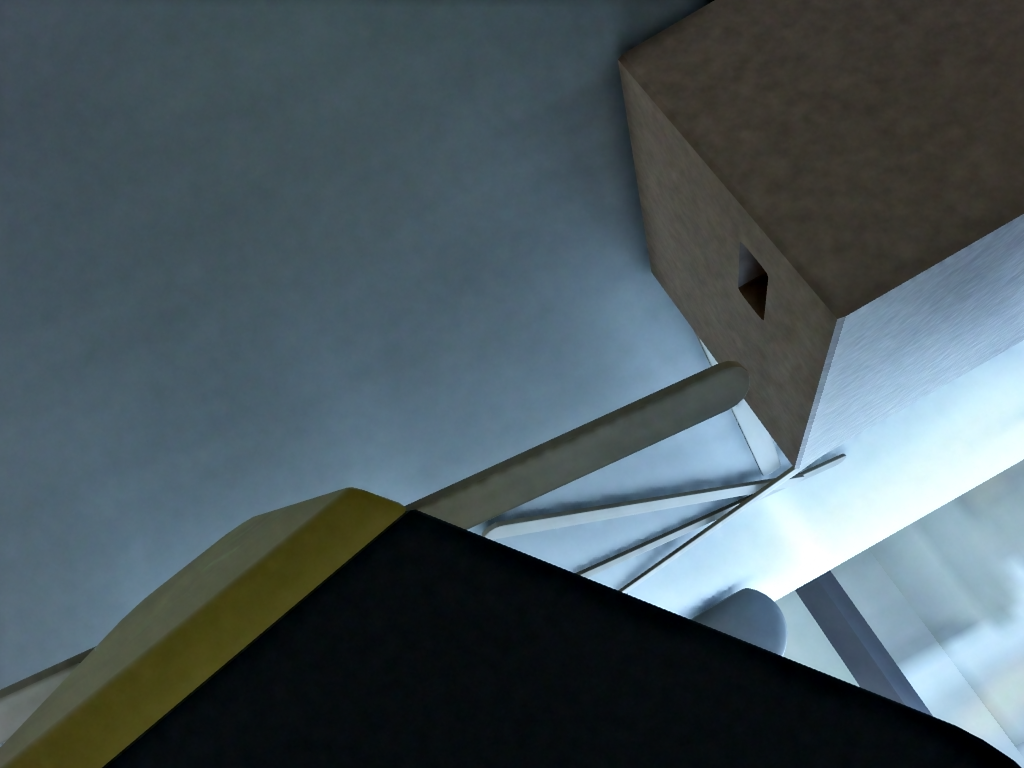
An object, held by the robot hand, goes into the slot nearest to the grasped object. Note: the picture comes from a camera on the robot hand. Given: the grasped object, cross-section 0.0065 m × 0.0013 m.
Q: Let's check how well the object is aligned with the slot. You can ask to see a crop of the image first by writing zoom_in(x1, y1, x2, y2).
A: zoom_in(480, 150, 890, 560)
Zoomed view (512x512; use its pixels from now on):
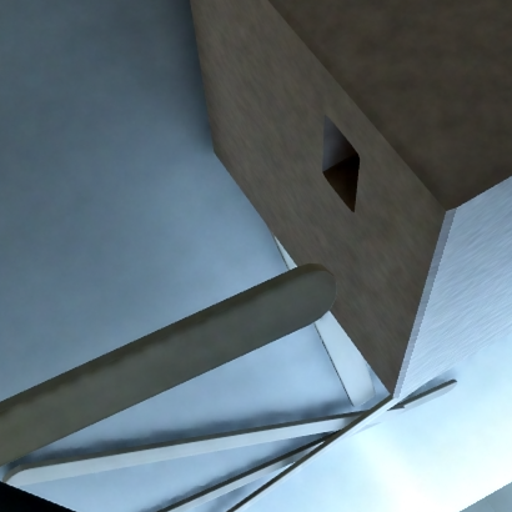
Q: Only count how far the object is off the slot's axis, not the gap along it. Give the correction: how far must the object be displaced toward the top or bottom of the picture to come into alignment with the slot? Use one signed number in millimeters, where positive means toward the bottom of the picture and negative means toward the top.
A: -8.2 mm
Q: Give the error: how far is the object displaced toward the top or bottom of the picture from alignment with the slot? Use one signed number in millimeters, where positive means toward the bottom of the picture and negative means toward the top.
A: +8.2 mm
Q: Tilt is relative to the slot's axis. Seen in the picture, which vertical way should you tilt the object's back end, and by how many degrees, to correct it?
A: Down, 5°
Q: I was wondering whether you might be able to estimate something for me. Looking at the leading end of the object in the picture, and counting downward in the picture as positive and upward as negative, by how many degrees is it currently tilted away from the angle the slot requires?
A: +5°
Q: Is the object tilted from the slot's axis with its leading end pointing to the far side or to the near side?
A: far side
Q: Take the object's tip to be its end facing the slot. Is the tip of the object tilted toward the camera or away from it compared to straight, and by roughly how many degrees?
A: Away from the camera, 5°
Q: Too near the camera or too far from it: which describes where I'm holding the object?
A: Too far from it.
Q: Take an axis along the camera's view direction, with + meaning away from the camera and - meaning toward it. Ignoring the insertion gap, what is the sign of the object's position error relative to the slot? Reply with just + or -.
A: +
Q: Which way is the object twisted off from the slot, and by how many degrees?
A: Counterclockwise, 22°
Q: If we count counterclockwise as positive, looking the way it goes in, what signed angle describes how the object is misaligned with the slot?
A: 22°
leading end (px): (334, 282)
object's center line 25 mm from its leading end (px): (75, 400)
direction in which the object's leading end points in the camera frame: [0.91, -0.41, 0.06]
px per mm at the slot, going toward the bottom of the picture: 12.5
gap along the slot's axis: 3.2 mm
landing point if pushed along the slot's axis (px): (366, 263)
